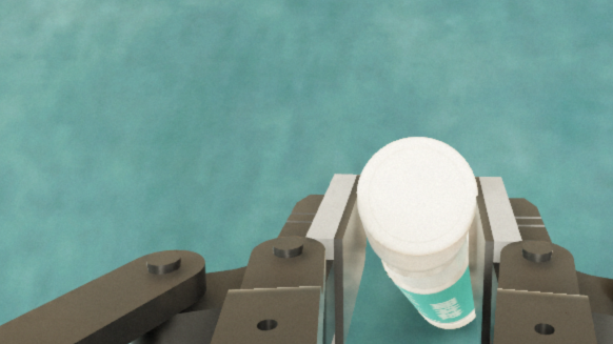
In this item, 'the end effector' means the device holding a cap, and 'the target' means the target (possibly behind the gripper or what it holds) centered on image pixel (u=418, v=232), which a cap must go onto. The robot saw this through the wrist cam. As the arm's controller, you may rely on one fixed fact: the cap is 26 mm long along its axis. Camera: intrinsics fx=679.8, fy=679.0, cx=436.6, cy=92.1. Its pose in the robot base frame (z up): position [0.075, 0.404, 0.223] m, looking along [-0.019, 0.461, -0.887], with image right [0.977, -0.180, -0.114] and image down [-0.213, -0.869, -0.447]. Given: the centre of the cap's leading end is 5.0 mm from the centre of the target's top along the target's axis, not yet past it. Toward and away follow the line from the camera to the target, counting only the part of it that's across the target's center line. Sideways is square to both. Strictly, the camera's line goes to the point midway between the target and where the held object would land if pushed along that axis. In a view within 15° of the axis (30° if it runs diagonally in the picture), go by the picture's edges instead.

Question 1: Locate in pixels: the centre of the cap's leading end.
[416, 219]
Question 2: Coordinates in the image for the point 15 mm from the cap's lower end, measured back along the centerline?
[417, 205]
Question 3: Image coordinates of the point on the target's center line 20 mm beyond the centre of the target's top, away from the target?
[406, 209]
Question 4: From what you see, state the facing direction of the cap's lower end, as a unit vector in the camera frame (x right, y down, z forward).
[-0.03, 0.38, 0.93]
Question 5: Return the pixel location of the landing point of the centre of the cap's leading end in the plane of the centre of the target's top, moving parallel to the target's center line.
[419, 225]
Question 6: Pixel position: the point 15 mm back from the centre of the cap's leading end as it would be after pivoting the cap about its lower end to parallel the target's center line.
[407, 200]
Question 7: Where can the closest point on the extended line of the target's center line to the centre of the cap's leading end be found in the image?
[415, 227]
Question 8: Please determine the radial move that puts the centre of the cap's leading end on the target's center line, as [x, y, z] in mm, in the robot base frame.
[-0.6, -1.9, 0.0]
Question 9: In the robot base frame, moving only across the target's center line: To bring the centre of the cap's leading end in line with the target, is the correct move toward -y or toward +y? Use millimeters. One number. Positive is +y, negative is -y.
-1.9
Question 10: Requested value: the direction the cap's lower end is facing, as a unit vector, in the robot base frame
[-0.13, 0.10, -0.99]
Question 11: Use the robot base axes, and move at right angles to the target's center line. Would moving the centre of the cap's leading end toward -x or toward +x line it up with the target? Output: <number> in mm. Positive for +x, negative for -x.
-0.6
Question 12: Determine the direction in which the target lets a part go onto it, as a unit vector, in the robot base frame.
[0.00, 0.00, -1.00]
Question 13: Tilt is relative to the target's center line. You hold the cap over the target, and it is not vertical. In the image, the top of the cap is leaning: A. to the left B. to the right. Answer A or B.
B
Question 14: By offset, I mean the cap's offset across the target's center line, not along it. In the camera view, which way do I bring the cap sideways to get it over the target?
To the left
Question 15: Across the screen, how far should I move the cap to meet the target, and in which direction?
1.1 mm to the left
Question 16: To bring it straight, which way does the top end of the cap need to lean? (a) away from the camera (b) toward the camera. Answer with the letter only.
a
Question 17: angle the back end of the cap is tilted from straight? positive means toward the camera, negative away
+8°
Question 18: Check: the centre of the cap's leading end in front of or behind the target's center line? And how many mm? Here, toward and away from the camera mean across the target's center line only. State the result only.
1.6 mm behind
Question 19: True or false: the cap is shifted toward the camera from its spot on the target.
False
